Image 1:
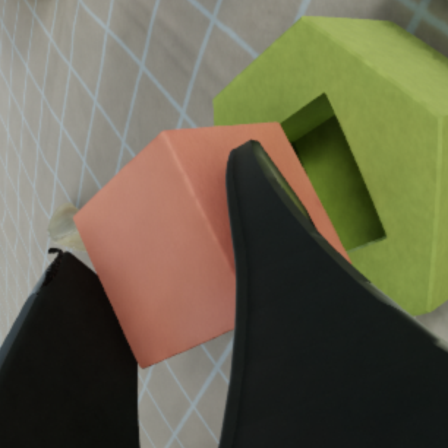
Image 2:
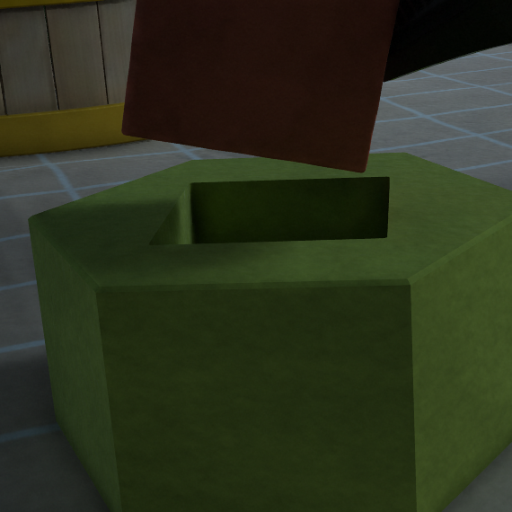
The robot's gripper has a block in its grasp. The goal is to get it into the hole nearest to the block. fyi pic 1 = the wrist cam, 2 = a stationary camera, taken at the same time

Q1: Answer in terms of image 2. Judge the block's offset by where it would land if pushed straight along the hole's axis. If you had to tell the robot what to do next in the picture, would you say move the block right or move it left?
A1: I'd say move it right.
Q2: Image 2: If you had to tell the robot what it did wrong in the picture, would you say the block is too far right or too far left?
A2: I'd say it's too far left.
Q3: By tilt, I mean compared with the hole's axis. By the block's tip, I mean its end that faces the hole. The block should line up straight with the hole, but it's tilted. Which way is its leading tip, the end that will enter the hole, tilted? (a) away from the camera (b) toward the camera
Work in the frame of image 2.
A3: a
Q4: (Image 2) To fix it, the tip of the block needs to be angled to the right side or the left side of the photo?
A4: It needs to be angled to the right side.
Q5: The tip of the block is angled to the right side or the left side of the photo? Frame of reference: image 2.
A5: It is angled to the left side.
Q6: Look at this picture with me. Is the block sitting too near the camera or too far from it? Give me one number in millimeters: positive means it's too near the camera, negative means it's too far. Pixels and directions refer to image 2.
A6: +3.9 mm
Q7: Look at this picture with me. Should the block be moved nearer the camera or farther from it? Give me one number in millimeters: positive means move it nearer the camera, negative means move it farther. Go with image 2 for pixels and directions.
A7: -3.9 mm
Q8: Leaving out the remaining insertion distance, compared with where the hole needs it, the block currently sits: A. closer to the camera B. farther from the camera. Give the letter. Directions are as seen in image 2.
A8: A
